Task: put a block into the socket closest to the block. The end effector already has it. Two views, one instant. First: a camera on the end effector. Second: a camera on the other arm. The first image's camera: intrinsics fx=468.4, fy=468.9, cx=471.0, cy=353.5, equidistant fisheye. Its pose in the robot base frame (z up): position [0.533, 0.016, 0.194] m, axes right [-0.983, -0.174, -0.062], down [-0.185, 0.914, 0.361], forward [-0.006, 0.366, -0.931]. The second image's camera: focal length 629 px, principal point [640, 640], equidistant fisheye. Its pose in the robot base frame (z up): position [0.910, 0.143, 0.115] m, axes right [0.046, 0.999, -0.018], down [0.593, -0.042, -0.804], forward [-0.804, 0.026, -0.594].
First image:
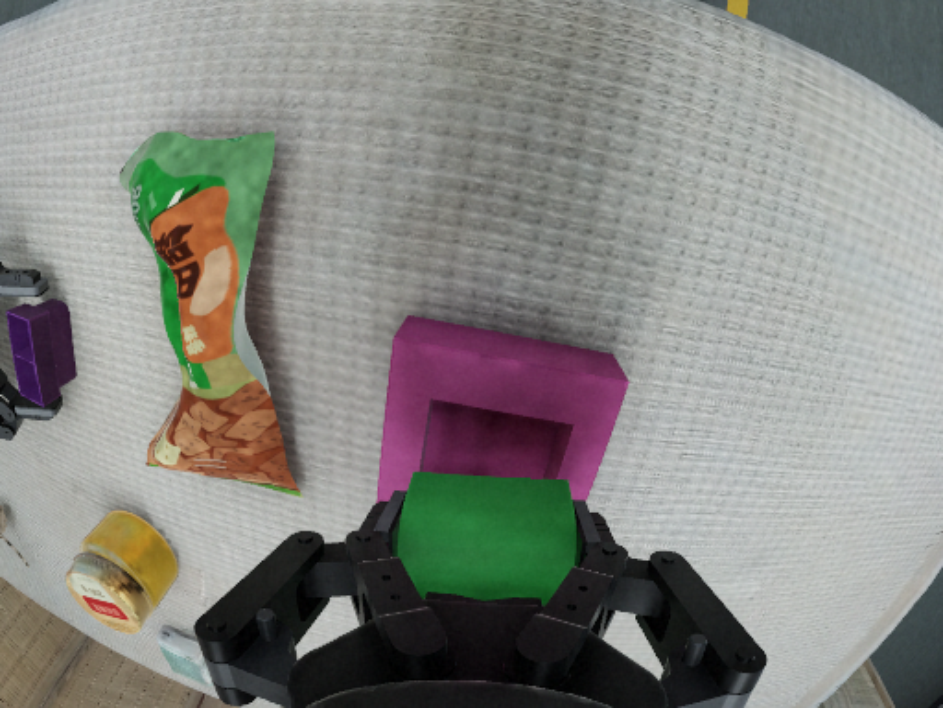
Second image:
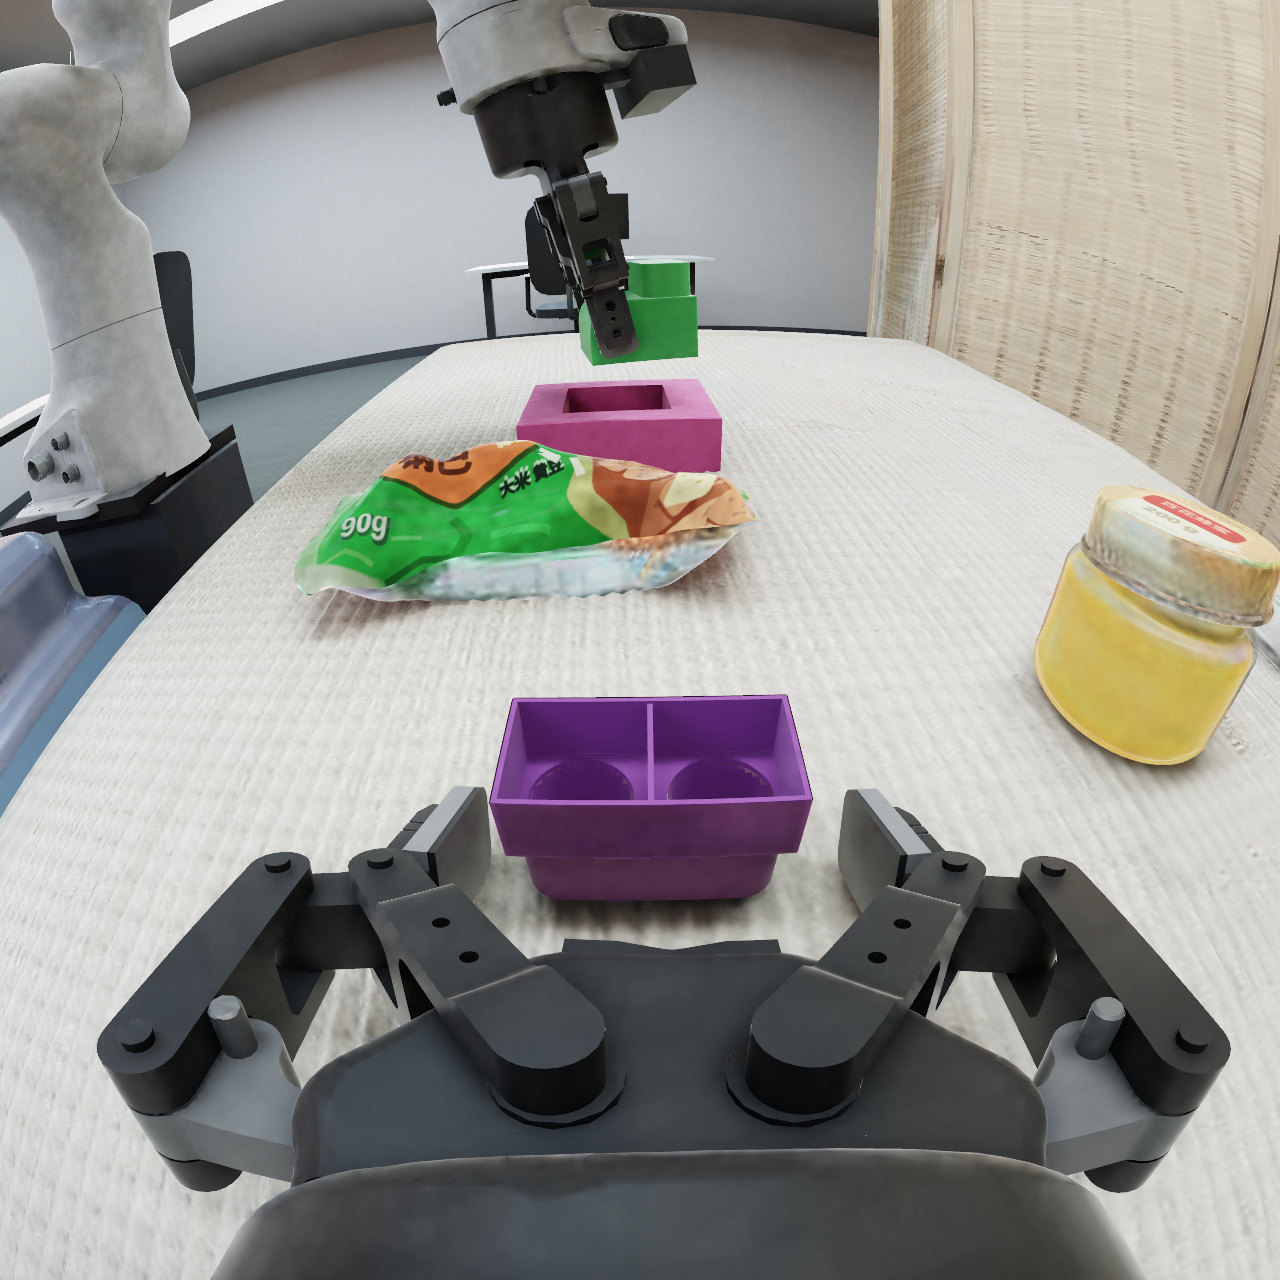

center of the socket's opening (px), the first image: [488, 471]
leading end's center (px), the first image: [487, 535]
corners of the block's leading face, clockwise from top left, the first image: [412, 471], [568, 479], [549, 585], [417, 578]
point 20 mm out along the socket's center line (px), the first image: [487, 497]
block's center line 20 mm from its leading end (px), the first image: [485, 567]
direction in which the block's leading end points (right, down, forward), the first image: [0.06, -0.33, 0.94]
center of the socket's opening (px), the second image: [616, 397]
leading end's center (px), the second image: [636, 351]
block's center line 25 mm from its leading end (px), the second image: [633, 313]
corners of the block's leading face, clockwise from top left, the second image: [580, 348], [672, 340], [698, 357], [592, 366]
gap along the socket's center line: 29.3 mm
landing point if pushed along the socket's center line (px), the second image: [637, 395]
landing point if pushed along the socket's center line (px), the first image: [489, 494]
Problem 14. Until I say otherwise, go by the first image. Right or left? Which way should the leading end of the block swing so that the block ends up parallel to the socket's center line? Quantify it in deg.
0°
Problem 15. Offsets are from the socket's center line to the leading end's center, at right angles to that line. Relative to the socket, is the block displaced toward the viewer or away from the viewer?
Away from the viewer
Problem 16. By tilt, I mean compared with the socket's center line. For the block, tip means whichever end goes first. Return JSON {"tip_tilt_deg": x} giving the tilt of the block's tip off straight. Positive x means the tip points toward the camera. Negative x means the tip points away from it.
{"tip_tilt_deg": -2}
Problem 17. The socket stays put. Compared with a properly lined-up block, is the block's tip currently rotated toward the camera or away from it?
The tip is rotated 2° away from the camera.
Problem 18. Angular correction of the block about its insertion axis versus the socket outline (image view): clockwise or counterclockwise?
clockwise
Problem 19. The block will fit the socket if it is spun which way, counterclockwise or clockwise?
clockwise
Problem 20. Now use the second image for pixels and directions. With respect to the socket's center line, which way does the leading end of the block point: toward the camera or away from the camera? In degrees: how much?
1° away
